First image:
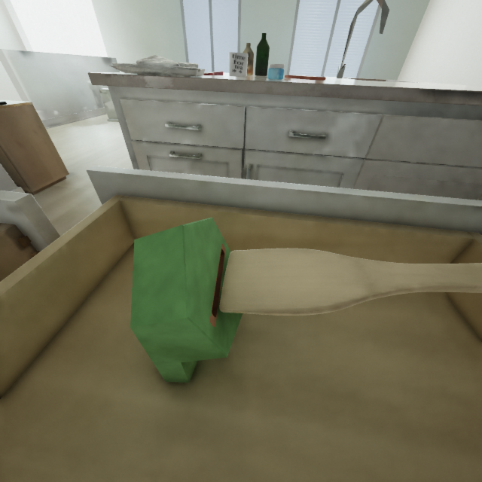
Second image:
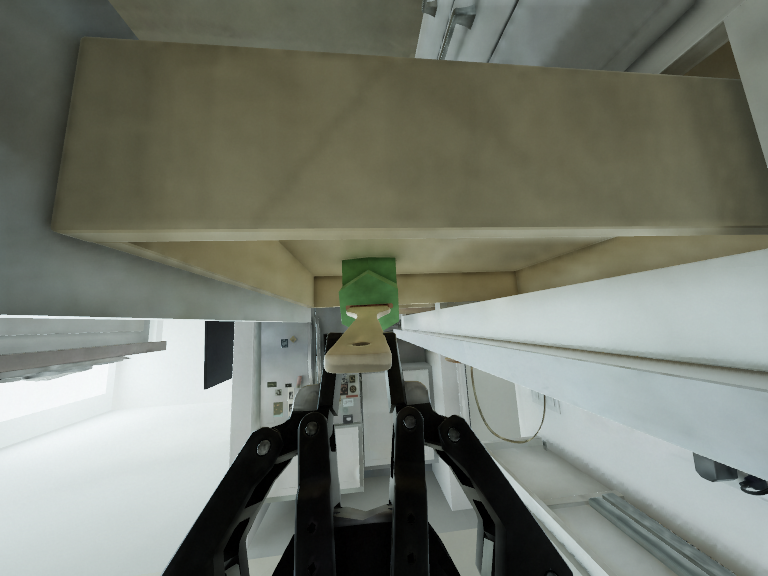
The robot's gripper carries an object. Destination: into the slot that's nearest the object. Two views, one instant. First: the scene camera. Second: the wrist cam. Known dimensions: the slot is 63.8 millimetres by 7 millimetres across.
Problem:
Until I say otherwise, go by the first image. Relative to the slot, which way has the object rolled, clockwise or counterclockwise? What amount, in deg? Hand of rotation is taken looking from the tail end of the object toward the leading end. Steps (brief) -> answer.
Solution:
Across its leading end, its midline runs from (218, 308) to (229, 253)
Matched to the slot, that would run from (218, 309) to (229, 252)
So it's rolled about 1° clockwise
=> Clockwise, 1°
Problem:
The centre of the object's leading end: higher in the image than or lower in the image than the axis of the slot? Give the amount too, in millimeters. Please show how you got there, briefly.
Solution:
Leading end at (224, 277), slot at (219, 278)
Gap along the axis ≈ 4.3 mm
Pushed straight in, it lands at (219, 278)
Its miss has a component of 0.1 px down in the image
Scale that way ≈ 1.29 px/mm
Offset = 0.1 / 1.29 = 0.1 mm
=> Lower, 0.1 mm
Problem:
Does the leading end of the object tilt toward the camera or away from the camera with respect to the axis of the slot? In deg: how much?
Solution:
Toward, 8°
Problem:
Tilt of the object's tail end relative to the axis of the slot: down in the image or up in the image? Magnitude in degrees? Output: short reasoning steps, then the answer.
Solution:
Leading end at (224, 277)
50 mm back along its center line: (289, 277)
If it were straight, that would be at (288, 263)
The difference has a component of 14.7 px down in the image
At about 1.39 px/mm, that's 14.7 / 1.39 = 10.6 mm
Its tail end leans asin(10.6 / 50) = 12° that way, so its leading end points up in the image
=> Down, 12°
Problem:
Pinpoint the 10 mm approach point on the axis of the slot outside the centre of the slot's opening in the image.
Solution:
(231, 275)
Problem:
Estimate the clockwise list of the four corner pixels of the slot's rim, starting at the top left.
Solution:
(221, 247), (224, 253), (216, 318), (211, 313)
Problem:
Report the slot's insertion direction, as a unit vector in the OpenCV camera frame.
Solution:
[-0.94, 0.25, 0.25]
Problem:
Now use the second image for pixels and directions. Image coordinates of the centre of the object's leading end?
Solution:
(369, 307)
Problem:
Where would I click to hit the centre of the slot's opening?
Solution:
(369, 306)
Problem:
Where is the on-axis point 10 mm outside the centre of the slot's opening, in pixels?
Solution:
(368, 308)
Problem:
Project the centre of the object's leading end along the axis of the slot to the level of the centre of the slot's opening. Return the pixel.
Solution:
(369, 306)
